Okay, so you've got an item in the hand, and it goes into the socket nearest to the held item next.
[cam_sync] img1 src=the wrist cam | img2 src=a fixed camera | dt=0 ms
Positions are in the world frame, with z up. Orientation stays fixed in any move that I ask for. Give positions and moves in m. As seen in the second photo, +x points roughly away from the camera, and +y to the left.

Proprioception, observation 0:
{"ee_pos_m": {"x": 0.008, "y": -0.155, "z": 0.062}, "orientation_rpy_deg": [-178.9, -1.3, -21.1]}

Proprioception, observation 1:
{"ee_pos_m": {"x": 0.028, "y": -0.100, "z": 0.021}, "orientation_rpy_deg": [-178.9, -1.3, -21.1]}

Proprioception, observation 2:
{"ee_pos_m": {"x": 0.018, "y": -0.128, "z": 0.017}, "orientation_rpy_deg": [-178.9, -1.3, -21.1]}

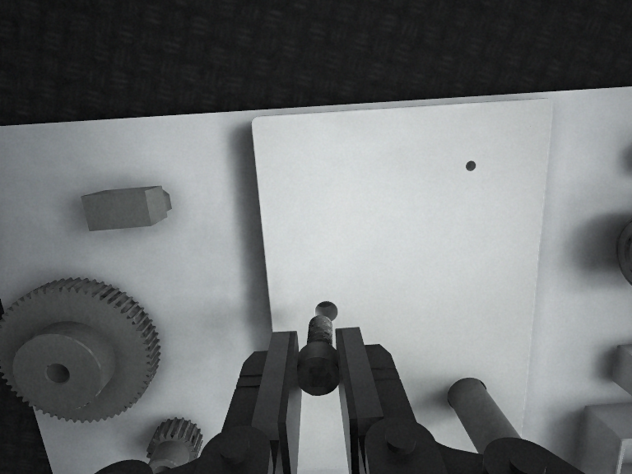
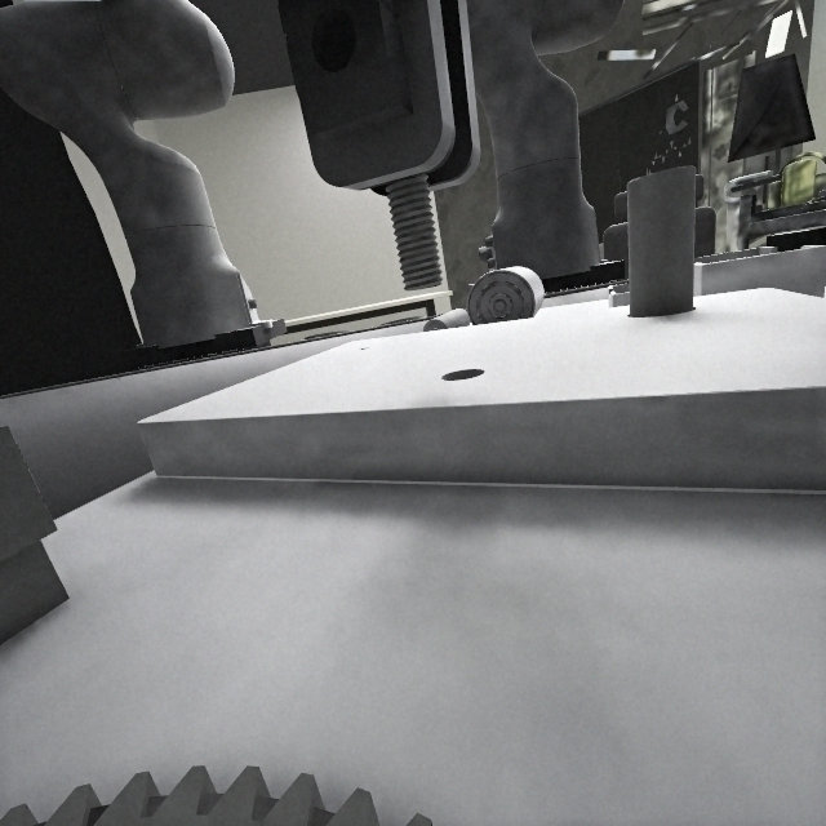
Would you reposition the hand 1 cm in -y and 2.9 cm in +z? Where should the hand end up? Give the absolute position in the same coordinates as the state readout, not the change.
{"x": 0.018, "y": -0.138, "z": 0.046}

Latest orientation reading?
[-178.9, -1.3, -21.1]

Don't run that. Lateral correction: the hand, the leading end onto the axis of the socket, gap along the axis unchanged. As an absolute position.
{"x": 0.019, "y": -0.133, "z": 0.017}
